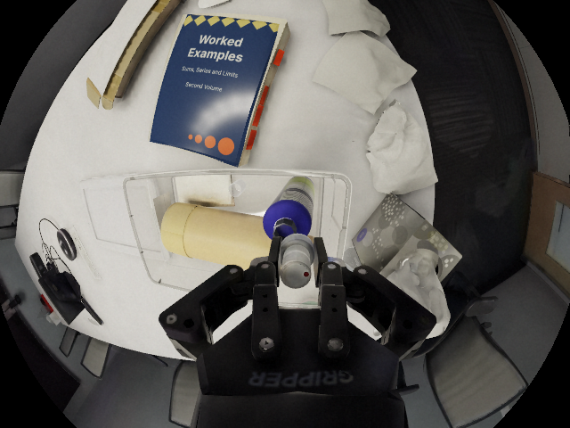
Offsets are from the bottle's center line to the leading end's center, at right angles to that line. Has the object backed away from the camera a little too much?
No

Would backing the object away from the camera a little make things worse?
No

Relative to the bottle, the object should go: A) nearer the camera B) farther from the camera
B

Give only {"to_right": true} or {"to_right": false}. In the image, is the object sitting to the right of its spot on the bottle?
{"to_right": true}

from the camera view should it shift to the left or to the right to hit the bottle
to the left

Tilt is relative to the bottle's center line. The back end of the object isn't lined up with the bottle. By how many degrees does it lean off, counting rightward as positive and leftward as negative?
+2°

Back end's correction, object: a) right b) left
b

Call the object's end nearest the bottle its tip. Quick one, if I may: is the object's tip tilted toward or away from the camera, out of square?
Away

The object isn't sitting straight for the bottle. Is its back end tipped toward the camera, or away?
Toward

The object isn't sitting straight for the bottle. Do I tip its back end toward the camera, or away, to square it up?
Away
